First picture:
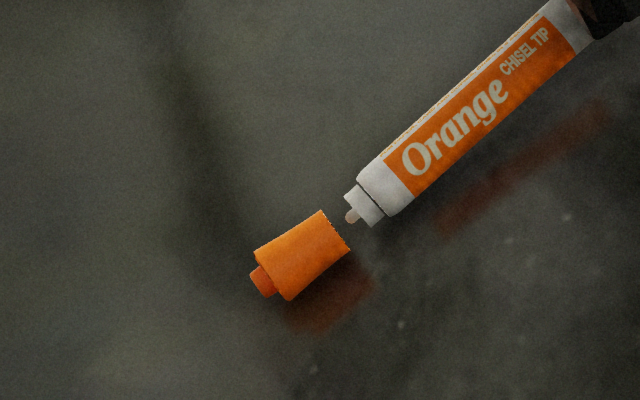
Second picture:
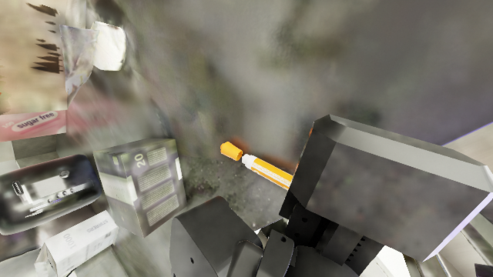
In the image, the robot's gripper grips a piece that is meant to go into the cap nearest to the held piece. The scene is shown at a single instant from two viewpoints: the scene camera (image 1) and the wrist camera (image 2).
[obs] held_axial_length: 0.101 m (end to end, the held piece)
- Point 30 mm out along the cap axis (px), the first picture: [417, 170]
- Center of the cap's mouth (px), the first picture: [335, 230]
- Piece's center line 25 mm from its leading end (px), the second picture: [258, 165]
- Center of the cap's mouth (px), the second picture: [239, 155]
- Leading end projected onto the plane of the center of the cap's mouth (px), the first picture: [335, 229]
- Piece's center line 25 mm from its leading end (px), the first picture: [409, 165]

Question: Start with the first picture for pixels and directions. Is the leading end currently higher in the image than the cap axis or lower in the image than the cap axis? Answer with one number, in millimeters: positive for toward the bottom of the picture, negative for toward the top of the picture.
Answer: 0
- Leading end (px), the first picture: [346, 221]
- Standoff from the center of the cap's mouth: 4 mm
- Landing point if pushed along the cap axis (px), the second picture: [239, 155]
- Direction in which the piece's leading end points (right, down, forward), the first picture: [-0.74, 0.67, 0.01]
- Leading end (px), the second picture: [242, 157]
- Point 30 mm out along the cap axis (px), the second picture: [259, 167]

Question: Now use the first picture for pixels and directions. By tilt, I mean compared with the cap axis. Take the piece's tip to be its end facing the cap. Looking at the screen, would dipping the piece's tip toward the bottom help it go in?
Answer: No

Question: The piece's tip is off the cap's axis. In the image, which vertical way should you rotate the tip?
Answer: Up
